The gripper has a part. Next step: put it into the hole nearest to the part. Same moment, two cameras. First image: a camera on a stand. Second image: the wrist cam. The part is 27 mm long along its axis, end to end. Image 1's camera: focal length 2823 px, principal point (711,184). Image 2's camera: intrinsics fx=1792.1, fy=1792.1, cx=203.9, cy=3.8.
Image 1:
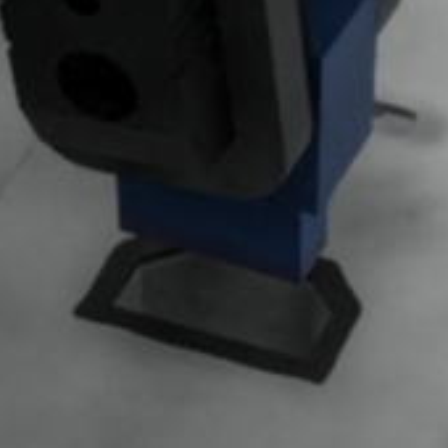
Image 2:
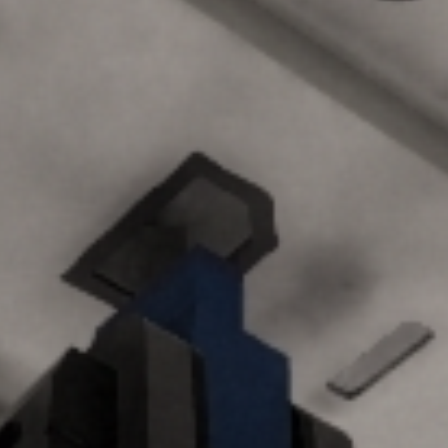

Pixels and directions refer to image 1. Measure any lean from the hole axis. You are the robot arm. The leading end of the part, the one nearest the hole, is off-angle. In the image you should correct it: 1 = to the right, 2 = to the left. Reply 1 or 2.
1
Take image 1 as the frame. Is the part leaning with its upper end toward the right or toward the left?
Its upper end is leaning toward the right.
